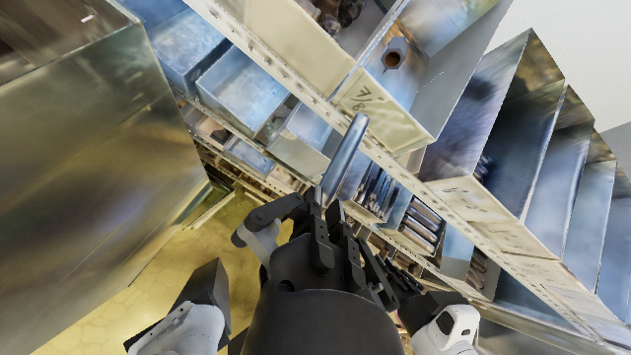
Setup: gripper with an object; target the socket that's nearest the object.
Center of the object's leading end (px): (362, 117)
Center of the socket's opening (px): (392, 59)
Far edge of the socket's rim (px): (389, 66)
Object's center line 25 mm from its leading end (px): (355, 133)
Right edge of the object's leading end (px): (370, 120)
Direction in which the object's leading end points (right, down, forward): [0.45, -0.86, 0.23]
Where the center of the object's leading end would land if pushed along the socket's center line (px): (388, 53)
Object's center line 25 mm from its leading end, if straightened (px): (356, 132)
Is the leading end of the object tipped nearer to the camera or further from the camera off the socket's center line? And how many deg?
8° nearer
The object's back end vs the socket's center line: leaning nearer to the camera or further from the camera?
Further
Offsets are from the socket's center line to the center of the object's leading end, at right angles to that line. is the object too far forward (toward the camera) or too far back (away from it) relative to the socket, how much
too far forward, 7.0 mm
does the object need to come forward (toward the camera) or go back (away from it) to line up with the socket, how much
back, 7.0 mm
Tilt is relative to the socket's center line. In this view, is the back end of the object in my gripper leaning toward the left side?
Yes
